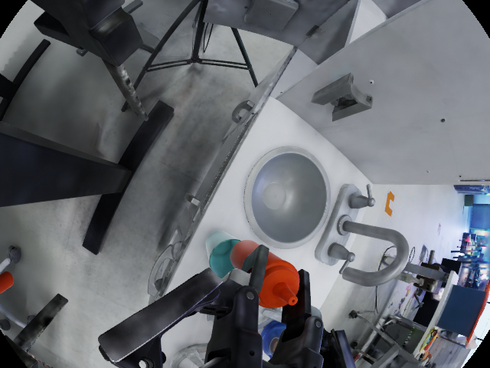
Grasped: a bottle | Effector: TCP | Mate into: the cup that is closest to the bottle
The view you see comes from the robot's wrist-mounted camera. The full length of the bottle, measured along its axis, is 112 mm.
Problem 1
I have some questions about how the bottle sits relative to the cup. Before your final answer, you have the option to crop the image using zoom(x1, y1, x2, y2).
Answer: zoom(160, 180, 340, 360)
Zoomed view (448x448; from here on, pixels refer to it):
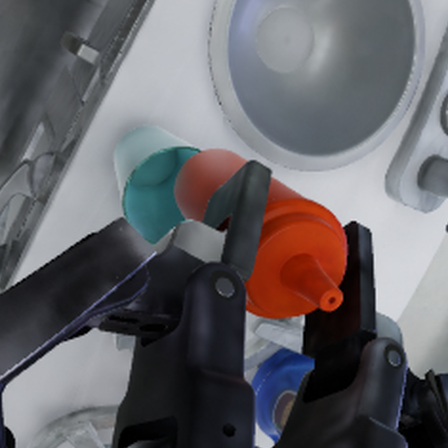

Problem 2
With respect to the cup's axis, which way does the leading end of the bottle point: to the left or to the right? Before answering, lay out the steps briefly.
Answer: Leading end at (214, 187)
50 mm back along its center line: (248, 222)
If it were straight, that would be at (264, 235)
The difference has a component of 15.7 px to the left
At about 2.81 px/mm, that's 15.7 / 2.81 = 5.6 mm
Its rear end leans asin(5.6 / 50) = 6° that way, so its leading end points to the right
Answer: right

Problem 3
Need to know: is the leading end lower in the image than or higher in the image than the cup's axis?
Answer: higher
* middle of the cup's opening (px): (178, 199)
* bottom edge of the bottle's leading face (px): (215, 226)
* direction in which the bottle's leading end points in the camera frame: [-0.22, 0.11, 0.97]
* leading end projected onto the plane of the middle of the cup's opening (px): (208, 181)
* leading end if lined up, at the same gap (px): (183, 206)
